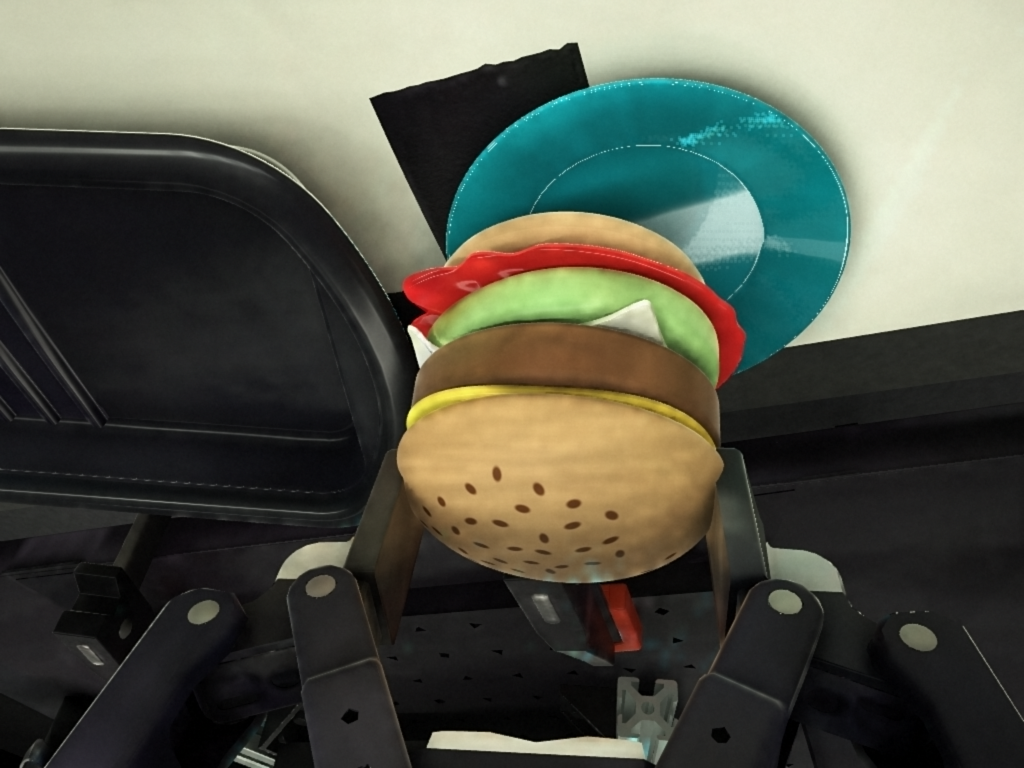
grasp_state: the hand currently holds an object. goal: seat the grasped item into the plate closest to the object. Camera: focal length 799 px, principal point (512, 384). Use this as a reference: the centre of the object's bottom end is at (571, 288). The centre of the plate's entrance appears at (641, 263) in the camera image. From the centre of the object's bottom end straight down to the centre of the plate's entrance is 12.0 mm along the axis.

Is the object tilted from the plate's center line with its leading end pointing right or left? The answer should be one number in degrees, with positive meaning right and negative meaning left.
1

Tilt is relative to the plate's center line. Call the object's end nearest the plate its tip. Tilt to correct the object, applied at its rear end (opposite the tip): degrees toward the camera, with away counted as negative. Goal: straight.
12°

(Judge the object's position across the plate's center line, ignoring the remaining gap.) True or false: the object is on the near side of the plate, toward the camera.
True

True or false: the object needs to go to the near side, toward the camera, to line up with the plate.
False
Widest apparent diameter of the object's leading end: 244 px
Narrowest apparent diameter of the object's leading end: 143 px
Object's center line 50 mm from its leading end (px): (558, 480)
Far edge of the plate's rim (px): (633, 384)
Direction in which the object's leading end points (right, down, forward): [0.09, -0.88, 0.47]
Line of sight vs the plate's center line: 41°
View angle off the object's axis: 55°
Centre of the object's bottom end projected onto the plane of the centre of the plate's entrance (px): (573, 256)
